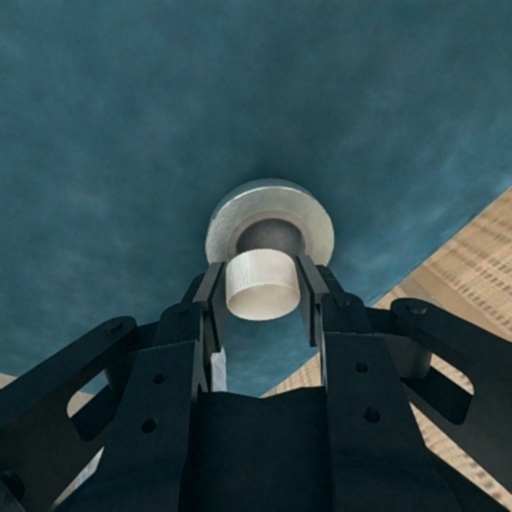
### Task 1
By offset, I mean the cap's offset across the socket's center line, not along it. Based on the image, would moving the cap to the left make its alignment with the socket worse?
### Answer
Yes

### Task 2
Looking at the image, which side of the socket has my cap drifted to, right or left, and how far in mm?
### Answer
Left, 6.9 mm

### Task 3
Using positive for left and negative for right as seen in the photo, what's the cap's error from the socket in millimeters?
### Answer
+6.9 mm

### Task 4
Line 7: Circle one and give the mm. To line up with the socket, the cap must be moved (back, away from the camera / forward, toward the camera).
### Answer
Forward, toward the camera, 1.6 mm

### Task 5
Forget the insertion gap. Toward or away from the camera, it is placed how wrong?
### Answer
Too far away from the camera

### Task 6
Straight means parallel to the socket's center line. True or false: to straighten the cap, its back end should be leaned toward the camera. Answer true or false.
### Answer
true

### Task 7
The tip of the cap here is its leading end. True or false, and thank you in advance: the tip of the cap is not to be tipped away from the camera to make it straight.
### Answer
False

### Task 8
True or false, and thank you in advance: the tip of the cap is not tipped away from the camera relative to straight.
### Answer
True
